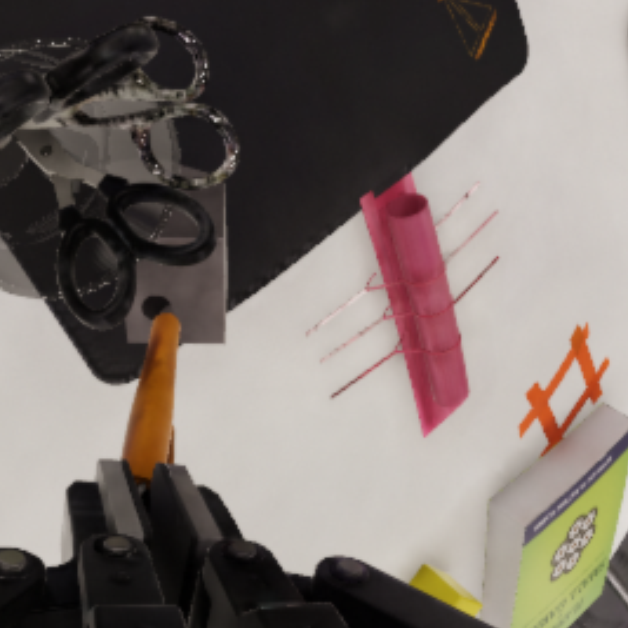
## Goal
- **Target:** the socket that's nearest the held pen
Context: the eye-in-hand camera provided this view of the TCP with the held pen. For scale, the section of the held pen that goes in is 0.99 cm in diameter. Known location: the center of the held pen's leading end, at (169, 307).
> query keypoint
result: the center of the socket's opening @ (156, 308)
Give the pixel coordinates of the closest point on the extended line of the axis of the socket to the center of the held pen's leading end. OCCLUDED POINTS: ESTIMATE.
(156, 312)
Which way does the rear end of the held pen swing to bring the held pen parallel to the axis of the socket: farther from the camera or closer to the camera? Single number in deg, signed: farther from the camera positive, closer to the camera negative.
15
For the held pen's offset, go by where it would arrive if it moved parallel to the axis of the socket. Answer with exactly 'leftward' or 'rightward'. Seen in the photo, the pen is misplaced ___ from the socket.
rightward
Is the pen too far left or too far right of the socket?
right
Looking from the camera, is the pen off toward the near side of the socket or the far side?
Near side
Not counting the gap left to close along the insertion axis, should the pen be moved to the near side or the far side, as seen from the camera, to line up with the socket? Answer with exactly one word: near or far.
far
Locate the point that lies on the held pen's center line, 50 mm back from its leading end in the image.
(160, 364)
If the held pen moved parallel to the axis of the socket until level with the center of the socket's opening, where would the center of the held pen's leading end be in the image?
(169, 304)
